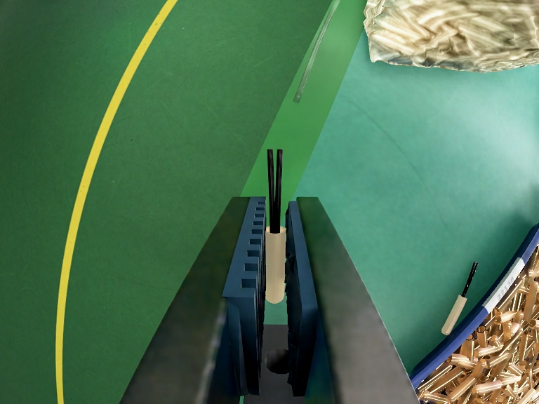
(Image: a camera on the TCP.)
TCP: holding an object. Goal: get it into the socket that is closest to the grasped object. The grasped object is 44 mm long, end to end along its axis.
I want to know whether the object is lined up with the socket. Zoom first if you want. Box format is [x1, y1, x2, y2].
[150, 144, 410, 404]
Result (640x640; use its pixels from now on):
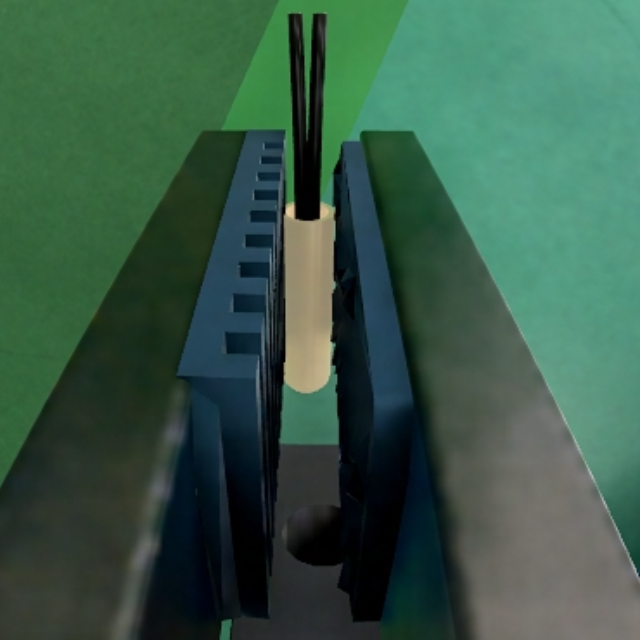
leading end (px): (306, 383)
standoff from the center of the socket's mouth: 25.8 mm
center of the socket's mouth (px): (323, 534)
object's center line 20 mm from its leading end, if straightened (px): (308, 236)
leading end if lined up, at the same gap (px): (329, 399)

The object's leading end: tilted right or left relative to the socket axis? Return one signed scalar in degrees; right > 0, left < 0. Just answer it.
0

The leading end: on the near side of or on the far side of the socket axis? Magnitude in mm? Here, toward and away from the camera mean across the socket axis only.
far side, 3.1 mm

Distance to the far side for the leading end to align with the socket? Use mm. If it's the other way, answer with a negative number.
-3.1
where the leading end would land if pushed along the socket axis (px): (303, 517)
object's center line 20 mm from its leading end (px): (307, 236)
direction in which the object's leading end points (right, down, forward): [0.00, 0.95, 0.31]
